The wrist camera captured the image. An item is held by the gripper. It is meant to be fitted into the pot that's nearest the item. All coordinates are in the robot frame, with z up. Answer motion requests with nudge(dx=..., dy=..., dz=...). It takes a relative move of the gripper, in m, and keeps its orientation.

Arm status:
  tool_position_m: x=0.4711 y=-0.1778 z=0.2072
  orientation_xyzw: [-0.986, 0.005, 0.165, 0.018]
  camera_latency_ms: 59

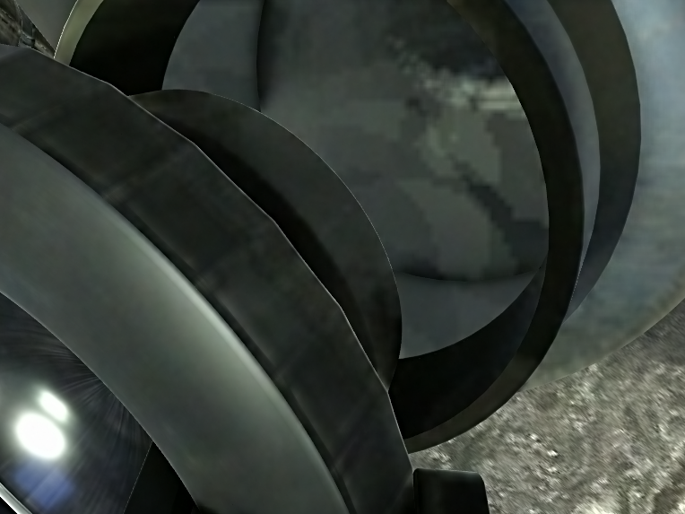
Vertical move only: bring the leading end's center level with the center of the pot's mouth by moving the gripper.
nudge(dx=0.0000, dy=0.0000, dz=-0.0090)
